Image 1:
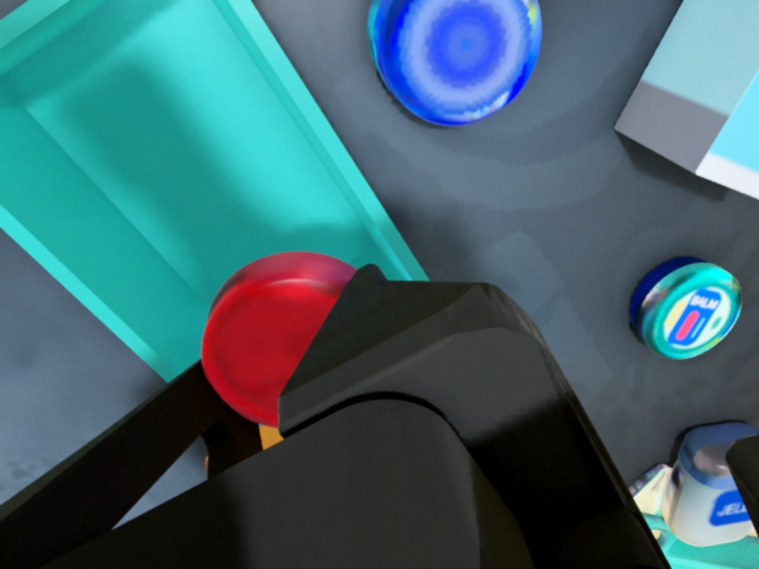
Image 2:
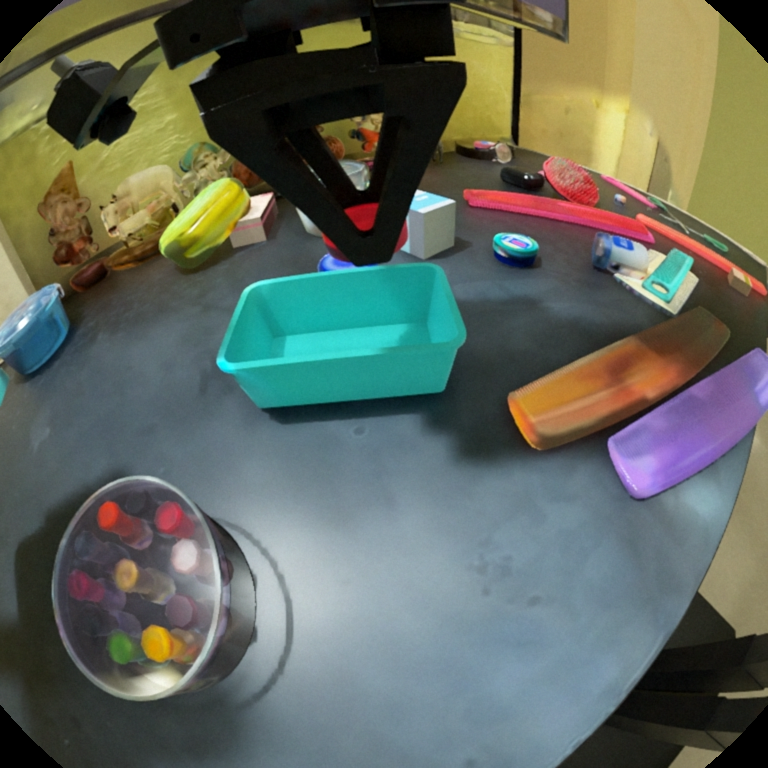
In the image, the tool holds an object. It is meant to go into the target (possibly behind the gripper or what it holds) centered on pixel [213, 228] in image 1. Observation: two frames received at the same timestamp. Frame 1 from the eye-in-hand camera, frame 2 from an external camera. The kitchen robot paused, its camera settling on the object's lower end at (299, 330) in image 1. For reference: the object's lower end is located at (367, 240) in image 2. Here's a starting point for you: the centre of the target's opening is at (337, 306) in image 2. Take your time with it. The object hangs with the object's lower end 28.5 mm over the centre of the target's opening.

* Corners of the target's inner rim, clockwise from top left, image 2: (250, 286), (434, 265), (461, 340), (220, 365)
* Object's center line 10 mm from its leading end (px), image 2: (363, 220)
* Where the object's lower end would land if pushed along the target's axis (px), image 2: (373, 294)
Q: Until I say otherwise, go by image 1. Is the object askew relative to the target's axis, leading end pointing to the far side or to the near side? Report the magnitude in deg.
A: 1.1 degrees to the far side
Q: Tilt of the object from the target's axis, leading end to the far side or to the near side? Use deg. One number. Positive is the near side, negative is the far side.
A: -1.1
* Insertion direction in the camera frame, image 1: [-0.23, -0.49, 0.84]
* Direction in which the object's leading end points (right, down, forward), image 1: [-0.10, -0.49, 0.87]
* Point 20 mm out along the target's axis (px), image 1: (214, 270)
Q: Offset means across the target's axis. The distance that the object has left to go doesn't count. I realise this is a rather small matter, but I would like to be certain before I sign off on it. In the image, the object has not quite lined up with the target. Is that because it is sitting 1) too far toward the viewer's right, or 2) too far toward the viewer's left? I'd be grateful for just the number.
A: 1
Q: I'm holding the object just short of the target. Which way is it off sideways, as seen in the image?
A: Right.
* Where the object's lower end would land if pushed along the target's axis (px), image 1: (284, 263)
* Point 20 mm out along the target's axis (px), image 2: (330, 269)
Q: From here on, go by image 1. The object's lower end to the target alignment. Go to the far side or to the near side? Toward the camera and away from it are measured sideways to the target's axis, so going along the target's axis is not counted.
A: Near side
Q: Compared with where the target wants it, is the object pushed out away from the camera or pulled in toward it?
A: Pushed out
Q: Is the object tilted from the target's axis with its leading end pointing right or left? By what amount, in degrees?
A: 7.2 degrees right
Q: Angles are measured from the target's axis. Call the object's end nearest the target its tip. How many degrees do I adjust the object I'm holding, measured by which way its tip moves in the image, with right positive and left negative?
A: -7.2°
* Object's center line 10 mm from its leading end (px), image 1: (299, 360)
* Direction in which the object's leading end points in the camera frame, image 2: [0.14, 0.56, 0.81]
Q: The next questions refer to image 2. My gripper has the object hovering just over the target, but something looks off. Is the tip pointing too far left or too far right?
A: Too far right.
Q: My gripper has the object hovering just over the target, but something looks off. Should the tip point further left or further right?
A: Further left.
